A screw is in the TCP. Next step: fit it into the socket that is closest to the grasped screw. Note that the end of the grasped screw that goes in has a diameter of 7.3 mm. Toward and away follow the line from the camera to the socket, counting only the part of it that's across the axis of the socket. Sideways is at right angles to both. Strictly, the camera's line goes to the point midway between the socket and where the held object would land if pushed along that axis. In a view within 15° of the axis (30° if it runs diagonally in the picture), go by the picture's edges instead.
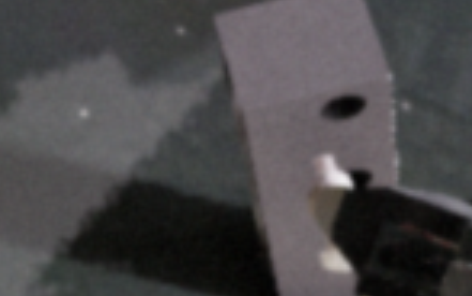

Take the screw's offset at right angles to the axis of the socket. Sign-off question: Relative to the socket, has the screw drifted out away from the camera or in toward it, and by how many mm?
Out away from the camera, 6 mm
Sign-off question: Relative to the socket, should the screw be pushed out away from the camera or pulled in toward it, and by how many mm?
In toward the camera, 6 mm
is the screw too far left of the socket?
yes
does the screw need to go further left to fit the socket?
no
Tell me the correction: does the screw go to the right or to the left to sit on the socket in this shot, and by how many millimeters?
To the right, 6 millimeters
